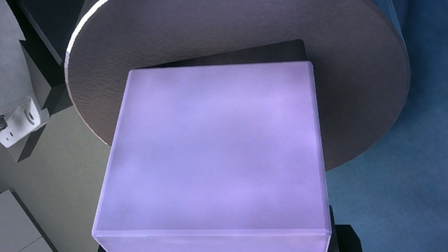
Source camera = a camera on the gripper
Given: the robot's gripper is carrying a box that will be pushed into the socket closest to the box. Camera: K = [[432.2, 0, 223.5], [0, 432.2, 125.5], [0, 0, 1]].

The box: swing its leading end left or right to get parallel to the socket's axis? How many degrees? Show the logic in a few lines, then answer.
Leading end at [226, 117]
30 mm back along its center line: [223, 201]
If it were straight, that would be at [222, 201]
The difference has a component of 0.4 px right
At about 3.53 px/mm, that's 0.4 / 3.53 = 0.1 mm
Its back end leans asin(0.1 / 30) = 0° that way
Answer: 0°
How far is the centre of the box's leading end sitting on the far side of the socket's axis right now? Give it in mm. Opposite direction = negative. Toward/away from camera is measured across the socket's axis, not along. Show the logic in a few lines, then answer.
Leading end at [226, 117], socket at [234, 108]
Gap along the axis ≈ 7.3 mm
Pushed straight in, it lands at [227, 100]
Its miss has a component of 7.4 px to the near side
Scale that way ≈ 1.87 px/mm
Offset = 7.4 / 1.87 = 4.0 mm
Answer: -4.0
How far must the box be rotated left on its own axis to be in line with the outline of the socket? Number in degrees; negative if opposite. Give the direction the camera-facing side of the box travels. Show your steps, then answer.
Across its leading end, its midline runs from [149, 120] to [307, 115]
Matched to the socket, that would run from [153, 128] to [306, 106]
So it's rolled about 10° right
Answer: 10
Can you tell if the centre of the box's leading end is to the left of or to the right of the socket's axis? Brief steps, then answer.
Leading end at [226, 117], socket at [234, 108]
Gap along the axis ≈ 7.3 mm
Pushed straight in, it lands at [227, 100]
Its miss has a component of 7.2 px left
Scale that way ≈ 2.96 px/mm
Offset = 7.2 / 2.96 = 2.4 mm
Answer: Left
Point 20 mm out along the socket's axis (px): [232, 157]
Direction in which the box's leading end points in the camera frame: [0.04, -0.80, 0.60]
